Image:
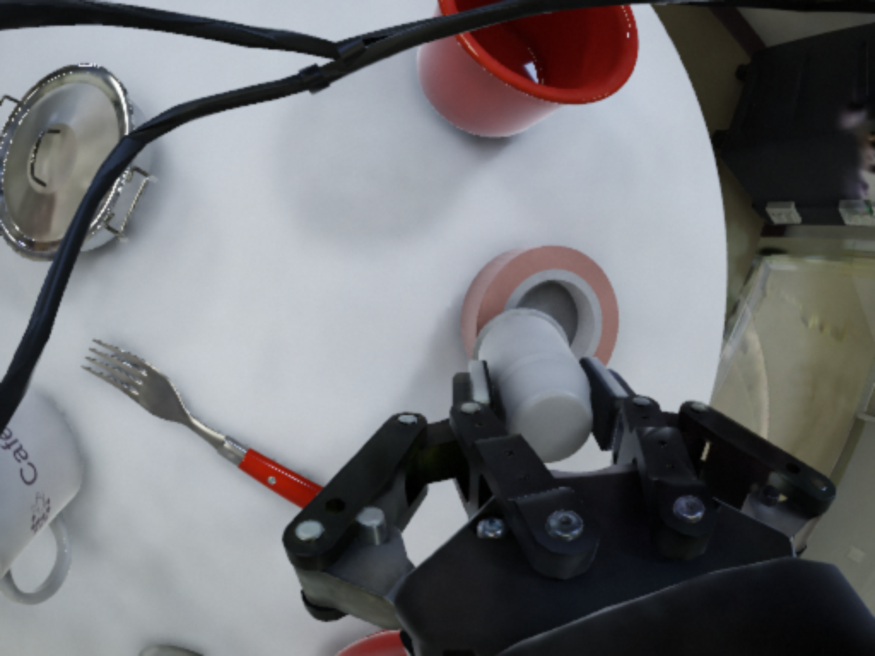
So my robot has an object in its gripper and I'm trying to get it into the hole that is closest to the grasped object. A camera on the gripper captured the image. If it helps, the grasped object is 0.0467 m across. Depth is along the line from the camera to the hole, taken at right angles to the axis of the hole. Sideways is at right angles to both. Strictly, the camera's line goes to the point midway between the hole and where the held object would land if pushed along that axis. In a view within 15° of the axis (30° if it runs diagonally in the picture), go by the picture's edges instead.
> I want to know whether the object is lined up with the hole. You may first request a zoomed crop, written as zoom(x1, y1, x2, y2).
zoom(380, 170, 770, 560)
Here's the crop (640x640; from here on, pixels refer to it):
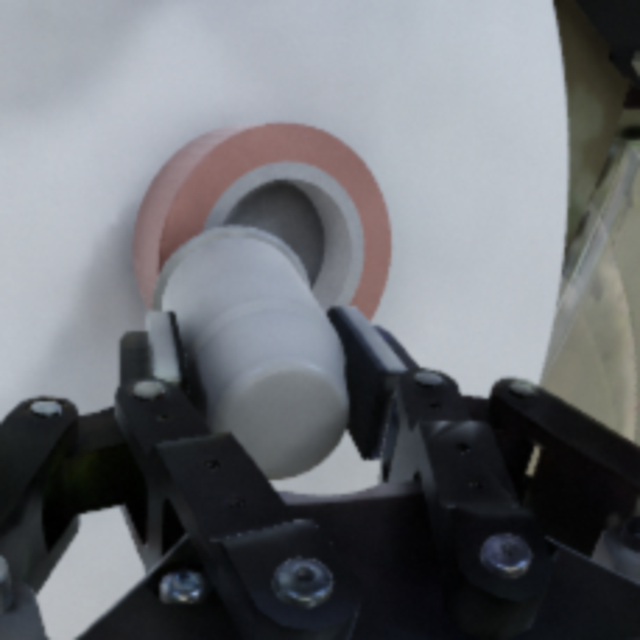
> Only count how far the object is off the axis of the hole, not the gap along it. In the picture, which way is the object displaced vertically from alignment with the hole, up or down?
Down
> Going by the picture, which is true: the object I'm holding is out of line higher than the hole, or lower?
lower
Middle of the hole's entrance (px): [286, 258]
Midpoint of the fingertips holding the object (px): [250, 343]
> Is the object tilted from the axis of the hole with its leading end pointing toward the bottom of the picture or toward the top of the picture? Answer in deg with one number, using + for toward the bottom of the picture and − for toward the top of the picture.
-13
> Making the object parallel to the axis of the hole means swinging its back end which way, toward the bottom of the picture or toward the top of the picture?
Up
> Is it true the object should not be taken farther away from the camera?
No
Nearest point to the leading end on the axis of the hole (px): [299, 263]
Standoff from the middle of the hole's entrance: 8.8 mm
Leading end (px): [231, 301]
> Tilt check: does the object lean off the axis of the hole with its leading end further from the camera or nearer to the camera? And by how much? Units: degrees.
11° further
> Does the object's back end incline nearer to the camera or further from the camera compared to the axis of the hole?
Nearer
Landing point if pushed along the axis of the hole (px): [219, 295]
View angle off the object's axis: 22°
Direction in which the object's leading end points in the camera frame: [0.03, -0.29, 0.96]
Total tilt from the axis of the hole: 16°
